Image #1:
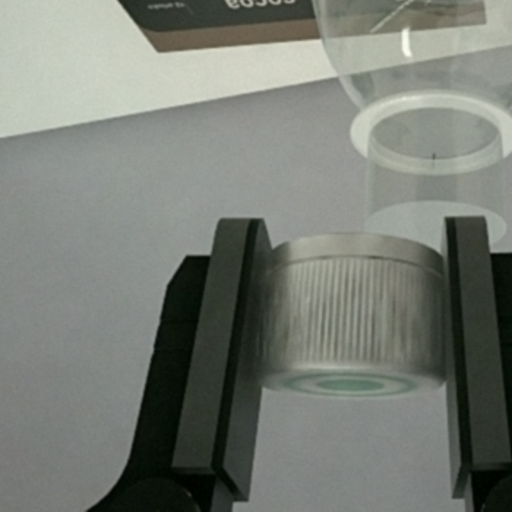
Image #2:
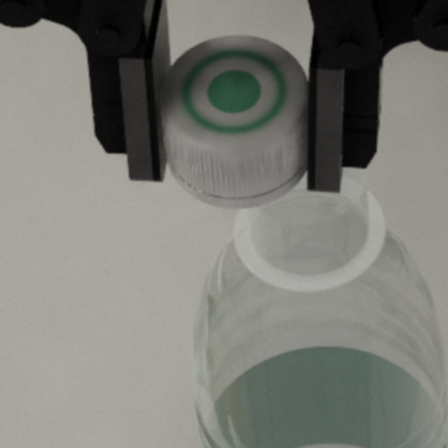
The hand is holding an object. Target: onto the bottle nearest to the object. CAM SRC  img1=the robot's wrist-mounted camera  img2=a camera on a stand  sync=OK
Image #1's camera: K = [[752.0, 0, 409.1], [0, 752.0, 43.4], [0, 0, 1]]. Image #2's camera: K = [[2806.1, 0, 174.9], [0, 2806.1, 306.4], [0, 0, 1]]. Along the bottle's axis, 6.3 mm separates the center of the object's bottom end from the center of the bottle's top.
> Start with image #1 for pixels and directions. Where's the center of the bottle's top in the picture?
(435, 230)

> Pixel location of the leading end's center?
(356, 261)

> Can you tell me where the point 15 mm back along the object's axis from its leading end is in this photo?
(352, 354)

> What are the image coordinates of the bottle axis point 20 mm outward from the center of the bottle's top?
(436, 348)

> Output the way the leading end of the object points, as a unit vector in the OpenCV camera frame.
[0.01, -0.83, 0.55]

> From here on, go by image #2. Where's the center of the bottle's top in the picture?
(305, 176)

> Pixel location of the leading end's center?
(239, 150)

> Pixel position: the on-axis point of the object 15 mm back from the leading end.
(235, 105)

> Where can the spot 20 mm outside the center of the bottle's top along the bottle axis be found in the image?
(302, 115)

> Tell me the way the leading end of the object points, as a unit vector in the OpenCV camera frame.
[0.07, 0.55, 0.83]

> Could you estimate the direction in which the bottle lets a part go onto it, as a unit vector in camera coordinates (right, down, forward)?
[0.07, 0.57, 0.82]

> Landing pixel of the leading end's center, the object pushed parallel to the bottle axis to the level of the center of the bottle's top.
(241, 168)

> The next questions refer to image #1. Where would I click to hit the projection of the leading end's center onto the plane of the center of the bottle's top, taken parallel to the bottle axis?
(358, 226)

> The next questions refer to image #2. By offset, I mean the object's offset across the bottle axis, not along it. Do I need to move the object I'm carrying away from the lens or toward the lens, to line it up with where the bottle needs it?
I need to move it toward the lens.

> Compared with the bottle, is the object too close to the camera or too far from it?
Too far

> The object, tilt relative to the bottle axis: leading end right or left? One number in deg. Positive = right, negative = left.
0.0

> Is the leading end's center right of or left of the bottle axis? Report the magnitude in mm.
Left, 13 mm

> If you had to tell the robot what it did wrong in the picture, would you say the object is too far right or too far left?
I'd say it's too far left.
